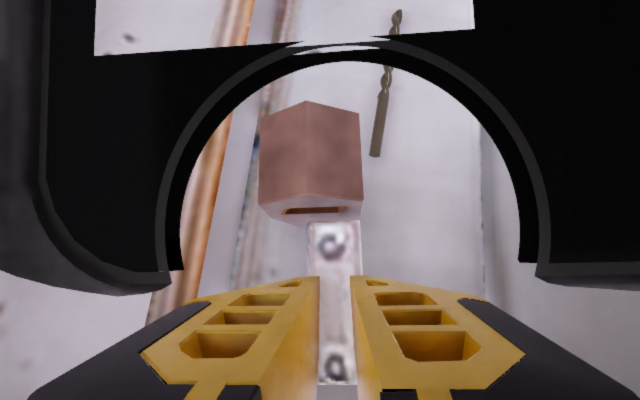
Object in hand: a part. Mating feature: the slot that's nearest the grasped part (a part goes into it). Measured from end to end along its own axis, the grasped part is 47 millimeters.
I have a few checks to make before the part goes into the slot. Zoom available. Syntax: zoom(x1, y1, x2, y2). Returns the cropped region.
zoom(230, 110, 520, 400)
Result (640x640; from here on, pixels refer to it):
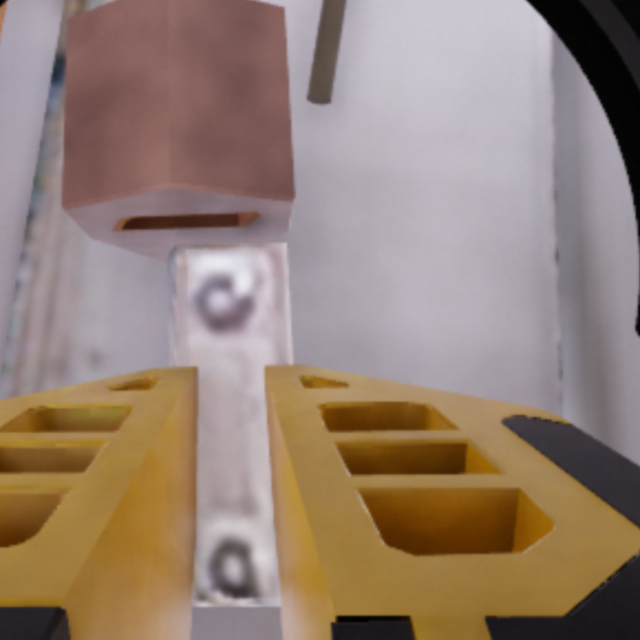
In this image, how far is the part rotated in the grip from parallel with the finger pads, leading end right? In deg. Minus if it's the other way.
-0.5
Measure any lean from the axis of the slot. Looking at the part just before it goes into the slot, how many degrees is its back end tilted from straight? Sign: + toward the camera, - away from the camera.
-6.3°
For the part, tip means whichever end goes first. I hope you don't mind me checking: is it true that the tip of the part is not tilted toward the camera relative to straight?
No
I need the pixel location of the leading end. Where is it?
[225, 243]
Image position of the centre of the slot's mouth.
[183, 222]
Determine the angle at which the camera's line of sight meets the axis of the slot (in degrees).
76.2°
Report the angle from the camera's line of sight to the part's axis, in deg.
84.2°
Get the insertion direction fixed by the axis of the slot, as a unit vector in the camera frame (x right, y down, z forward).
[-0.02, -0.96, 0.27]
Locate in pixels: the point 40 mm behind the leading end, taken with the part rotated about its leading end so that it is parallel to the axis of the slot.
[234, 565]
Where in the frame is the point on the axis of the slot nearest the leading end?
[183, 244]
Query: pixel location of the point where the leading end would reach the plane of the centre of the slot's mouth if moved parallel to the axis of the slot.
[224, 221]
